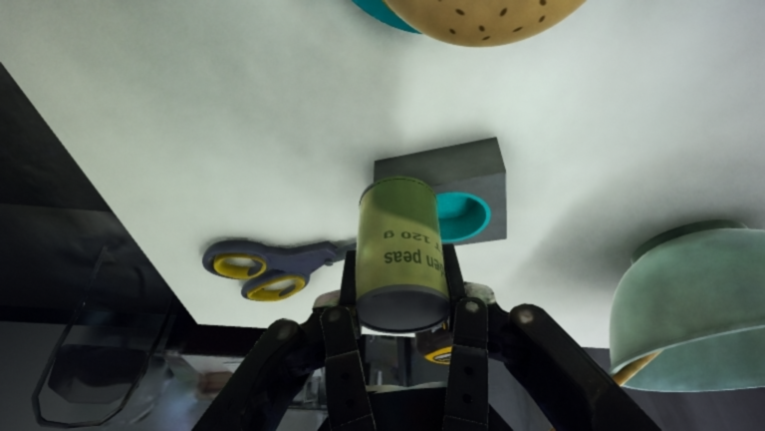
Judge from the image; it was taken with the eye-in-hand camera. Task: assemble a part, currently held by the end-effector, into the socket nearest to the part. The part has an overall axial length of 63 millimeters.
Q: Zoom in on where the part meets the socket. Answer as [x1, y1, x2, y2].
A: [220, 61, 590, 431]
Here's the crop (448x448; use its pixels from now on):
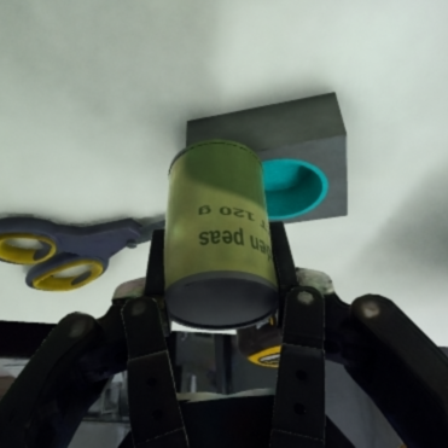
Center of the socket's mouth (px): [278, 191]
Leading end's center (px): [216, 174]
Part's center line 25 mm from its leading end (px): [218, 220]
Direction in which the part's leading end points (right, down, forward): [-0.01, -0.77, 0.64]
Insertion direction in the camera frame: [0.01, -0.79, 0.61]
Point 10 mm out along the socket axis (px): [280, 208]
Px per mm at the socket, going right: 2.0
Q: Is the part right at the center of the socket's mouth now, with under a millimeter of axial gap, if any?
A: No
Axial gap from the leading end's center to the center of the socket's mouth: 7.5 mm
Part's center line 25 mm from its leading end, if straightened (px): [216, 221]
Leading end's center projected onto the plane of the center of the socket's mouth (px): [215, 162]
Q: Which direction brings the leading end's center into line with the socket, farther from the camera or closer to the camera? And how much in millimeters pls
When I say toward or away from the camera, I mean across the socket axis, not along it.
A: 26.4 mm farther
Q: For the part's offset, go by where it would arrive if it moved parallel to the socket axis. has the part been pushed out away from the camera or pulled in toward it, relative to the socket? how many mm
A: pulled in toward the camera, 26.4 mm
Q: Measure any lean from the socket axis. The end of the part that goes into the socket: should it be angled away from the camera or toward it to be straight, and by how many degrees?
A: Toward the camera, 2°
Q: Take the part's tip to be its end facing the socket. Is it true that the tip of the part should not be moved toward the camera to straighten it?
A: No
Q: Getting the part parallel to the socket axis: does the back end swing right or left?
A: Left
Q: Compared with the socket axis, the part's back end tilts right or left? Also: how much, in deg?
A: 2° right
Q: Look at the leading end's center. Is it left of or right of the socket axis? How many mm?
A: 28.3 mm left
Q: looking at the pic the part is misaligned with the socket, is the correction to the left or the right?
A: to the right
